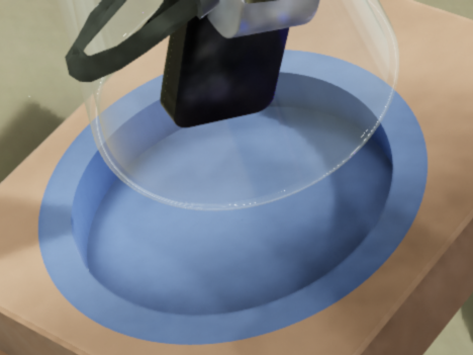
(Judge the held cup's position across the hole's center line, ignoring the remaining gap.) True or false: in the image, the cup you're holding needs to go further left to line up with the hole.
True
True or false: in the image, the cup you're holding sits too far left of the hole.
False
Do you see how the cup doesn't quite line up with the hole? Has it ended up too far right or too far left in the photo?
It's ended up too far right.
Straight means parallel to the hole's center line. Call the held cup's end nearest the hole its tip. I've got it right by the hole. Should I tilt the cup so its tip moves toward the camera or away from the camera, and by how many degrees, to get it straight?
Tip toward the camera, 6°
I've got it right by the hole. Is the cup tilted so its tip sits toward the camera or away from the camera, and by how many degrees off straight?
Tip away from the camera, 6°
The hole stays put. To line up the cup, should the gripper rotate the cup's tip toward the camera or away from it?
Rotate the tip 6° toward the camera.
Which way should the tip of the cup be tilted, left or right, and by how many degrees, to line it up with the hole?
Left, 3 degrees
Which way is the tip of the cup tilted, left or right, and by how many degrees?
Right, 3 degrees
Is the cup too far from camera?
Yes
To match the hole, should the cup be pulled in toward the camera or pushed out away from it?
Pulled in
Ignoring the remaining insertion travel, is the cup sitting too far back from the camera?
Yes.
